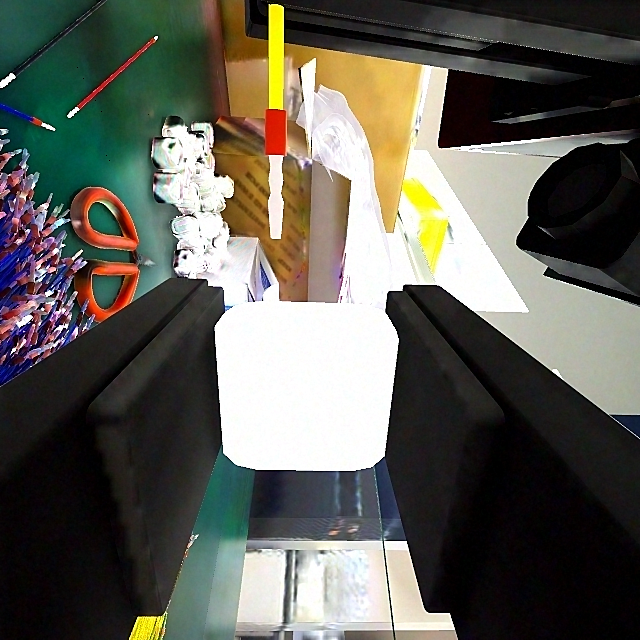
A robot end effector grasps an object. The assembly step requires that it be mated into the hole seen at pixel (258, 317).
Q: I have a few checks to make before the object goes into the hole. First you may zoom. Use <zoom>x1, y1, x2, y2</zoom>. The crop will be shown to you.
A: <zoom>120, 60, 440, 380</zoom>
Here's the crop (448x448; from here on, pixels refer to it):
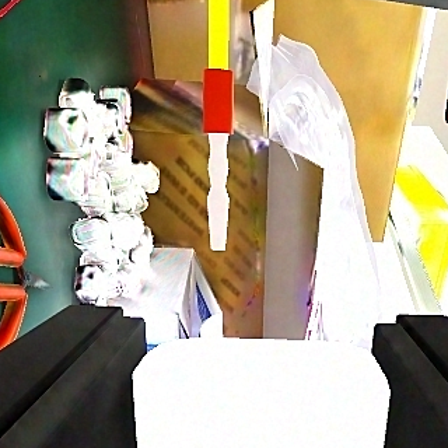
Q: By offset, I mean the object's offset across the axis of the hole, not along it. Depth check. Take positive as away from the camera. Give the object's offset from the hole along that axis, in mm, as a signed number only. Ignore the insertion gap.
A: +1.8
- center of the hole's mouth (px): (194, 360)
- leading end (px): (218, 249)
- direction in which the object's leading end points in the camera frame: [-0.05, 0.93, 0.37]
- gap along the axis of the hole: 12.7 mm
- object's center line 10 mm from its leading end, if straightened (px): (217, 153)
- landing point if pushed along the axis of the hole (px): (218, 355)
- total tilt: 1°
